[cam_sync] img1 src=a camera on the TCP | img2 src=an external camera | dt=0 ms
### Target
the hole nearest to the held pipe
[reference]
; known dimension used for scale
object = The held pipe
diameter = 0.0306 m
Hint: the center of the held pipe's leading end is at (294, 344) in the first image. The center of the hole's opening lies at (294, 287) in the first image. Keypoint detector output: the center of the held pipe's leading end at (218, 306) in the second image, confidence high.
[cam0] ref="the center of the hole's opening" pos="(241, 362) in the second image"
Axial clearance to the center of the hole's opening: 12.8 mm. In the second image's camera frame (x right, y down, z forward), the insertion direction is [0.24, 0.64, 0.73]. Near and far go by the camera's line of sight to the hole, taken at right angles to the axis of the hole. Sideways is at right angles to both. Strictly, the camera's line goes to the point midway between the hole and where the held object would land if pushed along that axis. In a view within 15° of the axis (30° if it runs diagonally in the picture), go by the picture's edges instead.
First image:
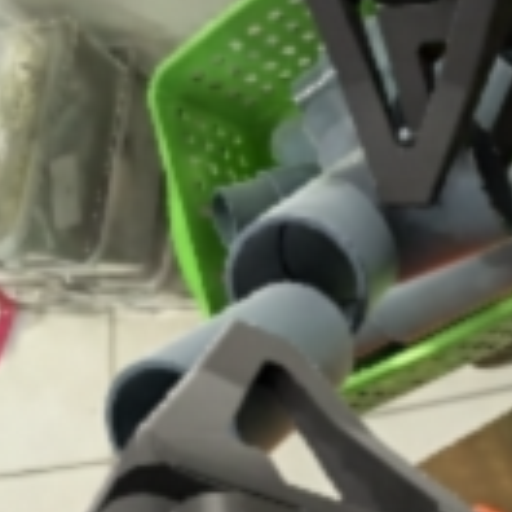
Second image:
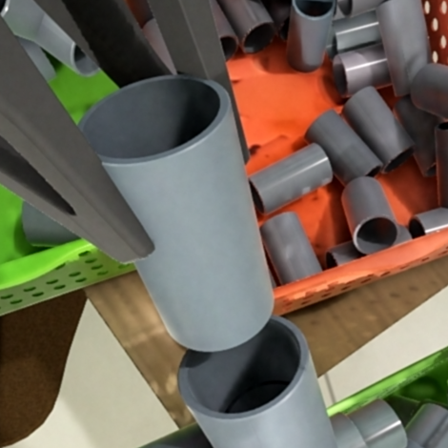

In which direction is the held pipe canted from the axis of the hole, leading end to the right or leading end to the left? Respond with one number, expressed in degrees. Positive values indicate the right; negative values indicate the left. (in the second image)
-3
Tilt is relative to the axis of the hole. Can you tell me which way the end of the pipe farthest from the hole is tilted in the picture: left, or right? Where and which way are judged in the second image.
Right
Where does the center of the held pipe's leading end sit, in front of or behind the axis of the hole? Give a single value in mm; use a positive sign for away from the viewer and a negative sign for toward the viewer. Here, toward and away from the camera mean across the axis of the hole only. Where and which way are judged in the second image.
10.6
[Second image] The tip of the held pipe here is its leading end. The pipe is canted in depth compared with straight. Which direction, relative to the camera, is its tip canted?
Away from the camera
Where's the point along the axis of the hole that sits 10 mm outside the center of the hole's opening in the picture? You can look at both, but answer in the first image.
(280, 300)
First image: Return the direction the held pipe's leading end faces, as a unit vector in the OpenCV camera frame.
[0.44, -0.23, 0.87]
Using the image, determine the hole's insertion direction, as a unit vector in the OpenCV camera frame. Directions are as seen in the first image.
[0.35, -0.30, 0.89]
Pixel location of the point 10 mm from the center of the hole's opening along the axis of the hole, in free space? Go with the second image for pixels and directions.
(230, 339)
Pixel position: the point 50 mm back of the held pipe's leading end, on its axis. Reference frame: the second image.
(161, 145)
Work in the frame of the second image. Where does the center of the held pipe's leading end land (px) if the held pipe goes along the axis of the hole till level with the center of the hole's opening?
(232, 336)
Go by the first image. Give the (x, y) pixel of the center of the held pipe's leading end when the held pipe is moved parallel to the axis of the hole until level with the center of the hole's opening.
(311, 325)
